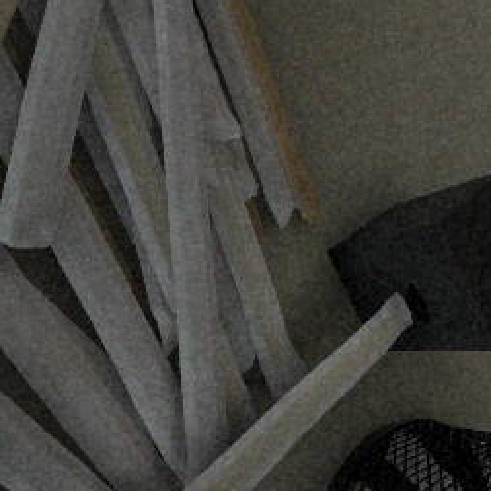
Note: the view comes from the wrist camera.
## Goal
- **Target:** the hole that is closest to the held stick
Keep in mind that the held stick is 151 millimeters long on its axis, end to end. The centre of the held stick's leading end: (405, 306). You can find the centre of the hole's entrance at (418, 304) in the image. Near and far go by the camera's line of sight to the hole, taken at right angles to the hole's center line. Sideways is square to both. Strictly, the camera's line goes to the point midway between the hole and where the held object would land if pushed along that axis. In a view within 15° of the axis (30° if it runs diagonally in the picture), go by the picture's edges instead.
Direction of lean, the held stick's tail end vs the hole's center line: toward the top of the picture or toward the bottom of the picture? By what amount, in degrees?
0°

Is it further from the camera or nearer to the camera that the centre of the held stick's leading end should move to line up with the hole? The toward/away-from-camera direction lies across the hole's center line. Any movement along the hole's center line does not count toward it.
nearer

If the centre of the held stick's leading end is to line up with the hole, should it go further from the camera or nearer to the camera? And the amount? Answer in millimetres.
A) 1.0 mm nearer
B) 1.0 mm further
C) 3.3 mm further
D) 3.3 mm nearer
D
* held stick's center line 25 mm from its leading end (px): (351, 358)
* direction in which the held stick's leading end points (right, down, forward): [0.66, -0.41, 0.63]
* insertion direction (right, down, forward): [0.66, -0.41, 0.63]
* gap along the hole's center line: 1.0 mm
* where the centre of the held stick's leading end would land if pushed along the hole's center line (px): (407, 304)
